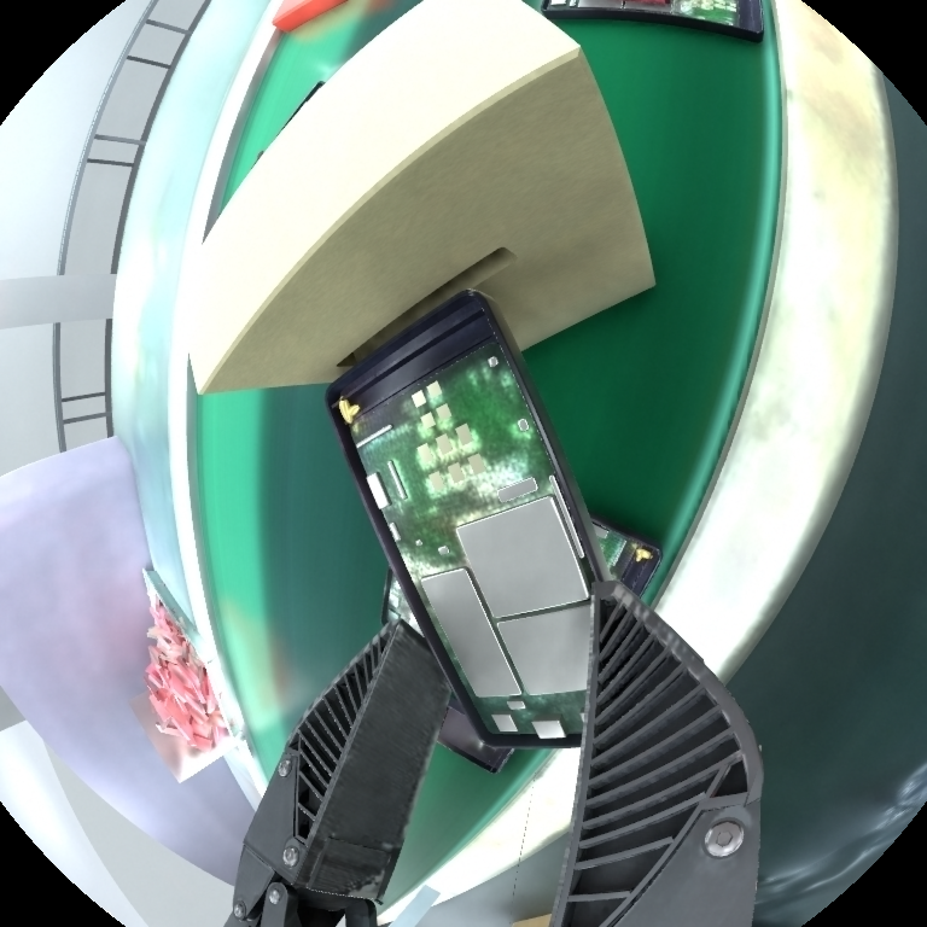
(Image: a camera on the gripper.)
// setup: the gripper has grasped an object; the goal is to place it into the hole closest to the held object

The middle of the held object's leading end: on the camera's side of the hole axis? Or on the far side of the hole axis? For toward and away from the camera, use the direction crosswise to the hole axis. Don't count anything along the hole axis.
Far side

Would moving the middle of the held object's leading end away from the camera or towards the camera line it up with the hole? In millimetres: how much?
Towards, 3.8 mm

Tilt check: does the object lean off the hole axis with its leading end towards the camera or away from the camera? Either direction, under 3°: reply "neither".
neither

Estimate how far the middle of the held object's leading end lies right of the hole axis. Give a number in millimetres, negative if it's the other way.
-7.1

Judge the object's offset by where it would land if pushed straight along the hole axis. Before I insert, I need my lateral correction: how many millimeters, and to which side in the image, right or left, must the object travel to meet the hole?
7.1 mm, right

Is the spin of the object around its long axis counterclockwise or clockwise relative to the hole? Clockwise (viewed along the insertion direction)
Clockwise

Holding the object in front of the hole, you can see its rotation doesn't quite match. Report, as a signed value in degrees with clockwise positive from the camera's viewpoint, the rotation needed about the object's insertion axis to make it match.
-2 degrees

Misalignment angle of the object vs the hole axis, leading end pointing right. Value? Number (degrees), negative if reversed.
-1

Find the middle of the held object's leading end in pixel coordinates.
[396, 342]

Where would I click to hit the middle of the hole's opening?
[417, 313]

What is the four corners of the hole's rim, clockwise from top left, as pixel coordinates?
[334, 366], [502, 245], [520, 258], [359, 366]

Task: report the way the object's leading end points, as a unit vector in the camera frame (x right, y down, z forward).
[-0.39, -0.92, 0.01]

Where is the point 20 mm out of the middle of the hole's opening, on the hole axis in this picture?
[451, 393]

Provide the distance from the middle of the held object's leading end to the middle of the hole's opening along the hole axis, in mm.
3.0 mm

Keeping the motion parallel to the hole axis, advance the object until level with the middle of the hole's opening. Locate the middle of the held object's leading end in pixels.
[391, 331]

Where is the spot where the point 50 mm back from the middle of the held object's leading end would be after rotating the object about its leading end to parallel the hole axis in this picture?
[479, 544]
